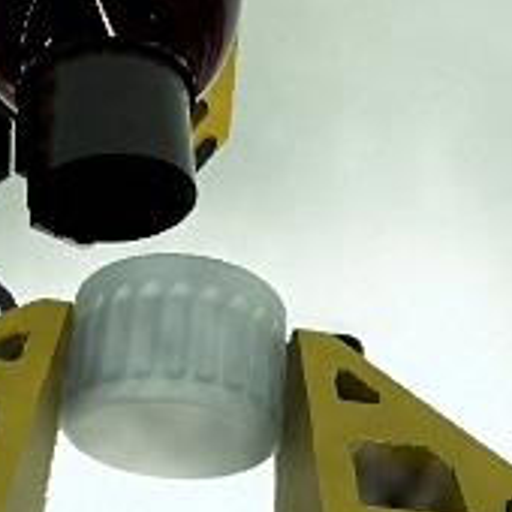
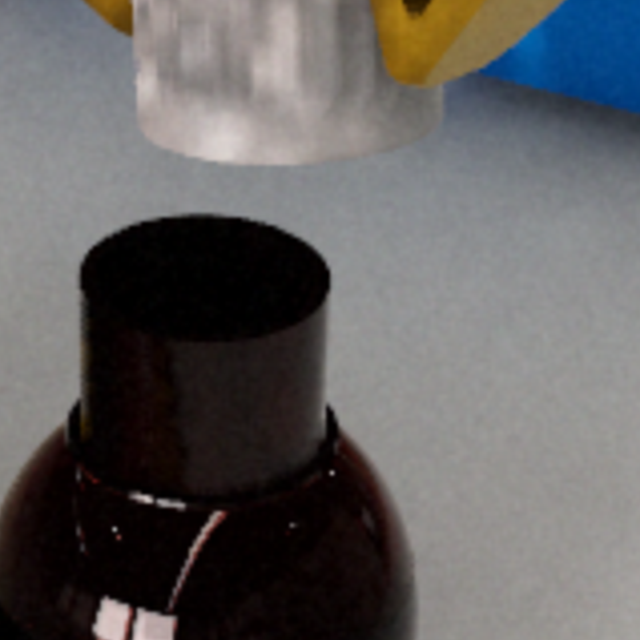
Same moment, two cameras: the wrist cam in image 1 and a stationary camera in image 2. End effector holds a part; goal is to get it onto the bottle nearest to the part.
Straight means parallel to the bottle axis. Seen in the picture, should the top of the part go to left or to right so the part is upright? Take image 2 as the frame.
right
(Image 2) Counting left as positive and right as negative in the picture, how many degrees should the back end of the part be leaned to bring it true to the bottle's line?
-4°
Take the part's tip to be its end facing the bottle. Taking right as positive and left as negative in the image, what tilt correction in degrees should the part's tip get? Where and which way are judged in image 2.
-4°
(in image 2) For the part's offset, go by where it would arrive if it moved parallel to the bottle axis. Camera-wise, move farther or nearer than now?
Farther
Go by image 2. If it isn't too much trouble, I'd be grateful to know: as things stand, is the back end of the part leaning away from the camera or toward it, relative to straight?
Away
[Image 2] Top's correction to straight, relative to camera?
10° toward the camera.
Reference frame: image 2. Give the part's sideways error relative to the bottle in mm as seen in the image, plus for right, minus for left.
+8.2 mm
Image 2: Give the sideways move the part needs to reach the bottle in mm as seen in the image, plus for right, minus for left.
-8.2 mm
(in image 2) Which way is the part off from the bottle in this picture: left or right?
right
